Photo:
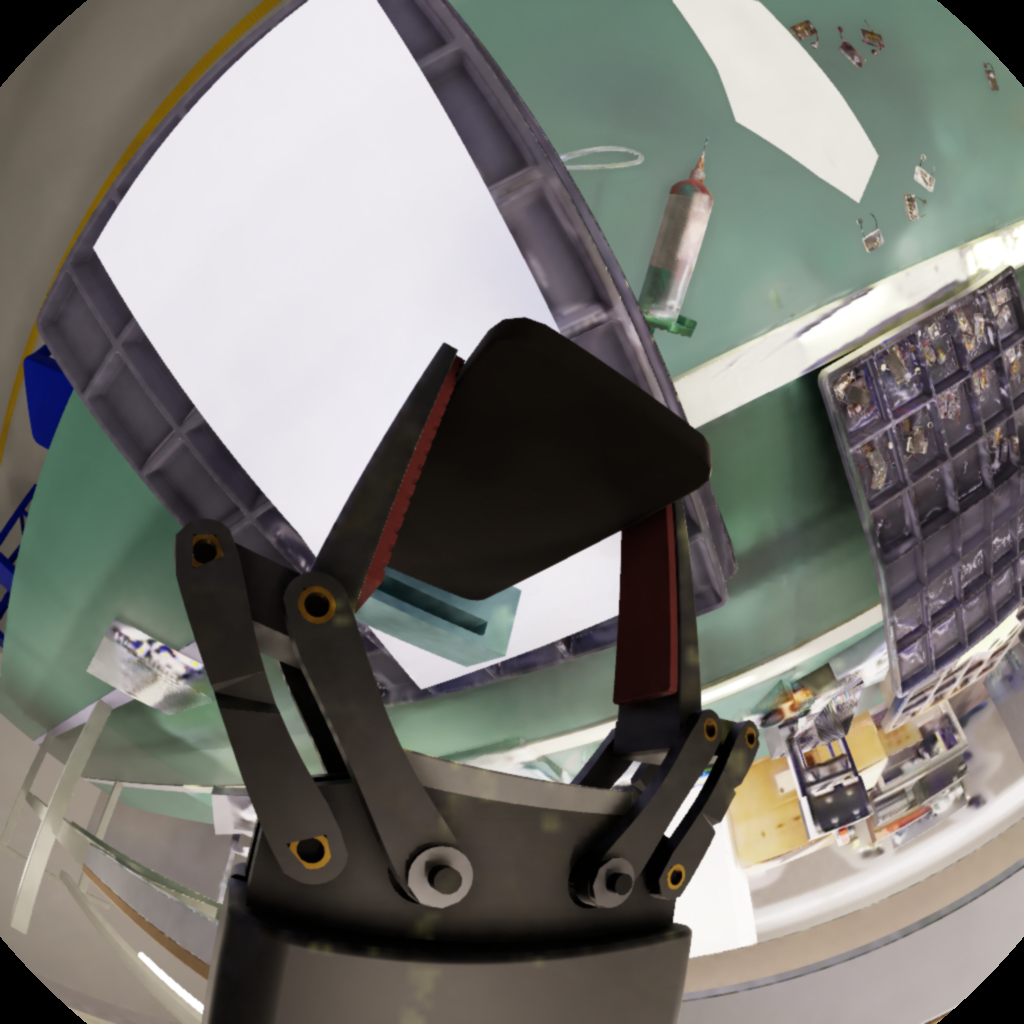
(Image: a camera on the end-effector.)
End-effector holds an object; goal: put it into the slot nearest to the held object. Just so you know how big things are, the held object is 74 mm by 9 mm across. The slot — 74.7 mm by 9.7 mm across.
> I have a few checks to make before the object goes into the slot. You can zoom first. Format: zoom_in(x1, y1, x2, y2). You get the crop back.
zoom_in(210, 260, 690, 740)
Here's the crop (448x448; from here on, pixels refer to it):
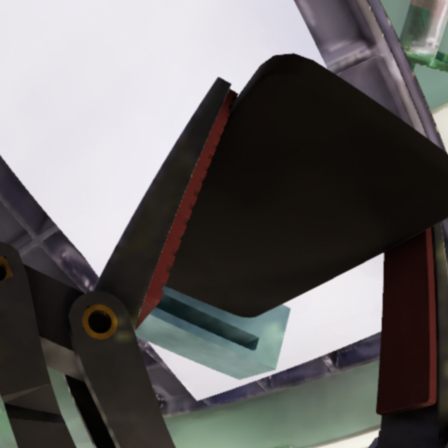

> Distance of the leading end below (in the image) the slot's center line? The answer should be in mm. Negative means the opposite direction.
-10.3

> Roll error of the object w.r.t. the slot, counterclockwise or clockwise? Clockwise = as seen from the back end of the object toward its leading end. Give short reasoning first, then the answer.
Across its leading end, its midline runs from (138, 267) to (243, 311)
Matched to the slot, that would run from (139, 264) to (242, 314)
So it's rolled about 3° counterclockwise
Answer: Counterclockwise

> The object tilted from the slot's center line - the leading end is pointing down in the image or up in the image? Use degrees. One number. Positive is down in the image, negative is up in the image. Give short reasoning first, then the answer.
Leading end at (192, 290)
50 mm back along its center line: (228, 260)
If it were straight, that would be at (229, 257)
The difference has a component of 2.7 px down in the image
At about 2.03 px/mm, that's 2.7 / 2.03 = 1.3 mm
Its back end leans asin(1.3 / 50) = 1° that way, so its leading end points up in the image
Answer: -1

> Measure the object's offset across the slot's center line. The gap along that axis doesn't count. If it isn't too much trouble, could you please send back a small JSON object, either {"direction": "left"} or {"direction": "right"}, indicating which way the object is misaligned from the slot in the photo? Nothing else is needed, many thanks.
{"direction": "left"}
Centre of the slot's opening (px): (203, 320)
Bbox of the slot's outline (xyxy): [142, 286, 259, 351]
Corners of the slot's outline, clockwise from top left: (148, 286), (259, 337), (255, 351), (142, 300)
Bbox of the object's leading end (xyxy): [135, 260, 245, 318]
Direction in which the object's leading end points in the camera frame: [-0.50, 0.38, 0.78]
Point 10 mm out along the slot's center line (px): (209, 316)
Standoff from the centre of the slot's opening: 18.2 mm
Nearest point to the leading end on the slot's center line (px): (214, 312)
